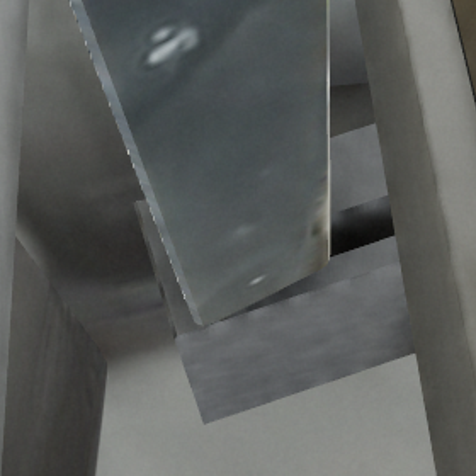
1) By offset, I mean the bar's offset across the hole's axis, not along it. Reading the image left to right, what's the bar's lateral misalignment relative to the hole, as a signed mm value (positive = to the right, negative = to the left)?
-14.6 mm
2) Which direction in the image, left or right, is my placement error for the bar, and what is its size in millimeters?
Left, 14.6 mm
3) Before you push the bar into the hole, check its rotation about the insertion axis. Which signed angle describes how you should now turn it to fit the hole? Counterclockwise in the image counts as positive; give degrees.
-7°
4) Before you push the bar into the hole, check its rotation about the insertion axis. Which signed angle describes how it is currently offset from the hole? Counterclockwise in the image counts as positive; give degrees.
+7°
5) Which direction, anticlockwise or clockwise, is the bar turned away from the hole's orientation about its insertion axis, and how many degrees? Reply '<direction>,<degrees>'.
anticlockwise,7
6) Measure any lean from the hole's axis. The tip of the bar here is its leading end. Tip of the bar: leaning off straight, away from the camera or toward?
Away
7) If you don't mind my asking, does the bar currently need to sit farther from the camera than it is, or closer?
farther
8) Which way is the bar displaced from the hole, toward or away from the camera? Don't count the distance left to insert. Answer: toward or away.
toward
